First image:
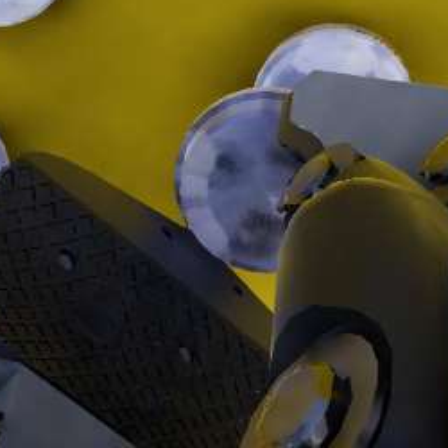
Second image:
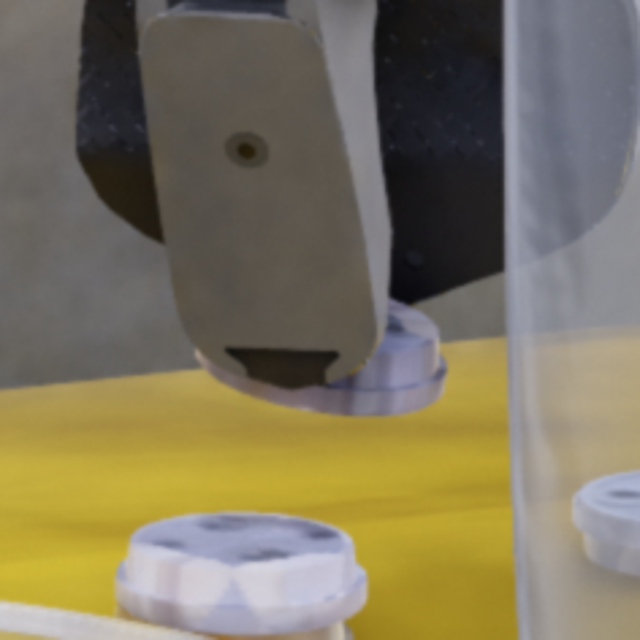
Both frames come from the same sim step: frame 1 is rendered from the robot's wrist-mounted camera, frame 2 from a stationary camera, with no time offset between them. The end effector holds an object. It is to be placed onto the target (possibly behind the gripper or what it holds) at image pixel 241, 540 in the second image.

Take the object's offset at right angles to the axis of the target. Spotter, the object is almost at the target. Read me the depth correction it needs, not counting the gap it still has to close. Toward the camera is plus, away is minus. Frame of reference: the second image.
+5.8 mm
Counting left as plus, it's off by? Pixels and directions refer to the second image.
-7.5 mm
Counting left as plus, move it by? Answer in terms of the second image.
7.5 mm
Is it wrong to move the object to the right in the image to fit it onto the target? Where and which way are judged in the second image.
Yes
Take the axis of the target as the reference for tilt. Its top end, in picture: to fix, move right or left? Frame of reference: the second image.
left
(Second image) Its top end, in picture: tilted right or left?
right
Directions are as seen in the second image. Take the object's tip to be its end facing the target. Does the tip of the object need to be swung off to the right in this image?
Yes.
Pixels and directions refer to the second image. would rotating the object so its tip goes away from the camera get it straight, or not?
no
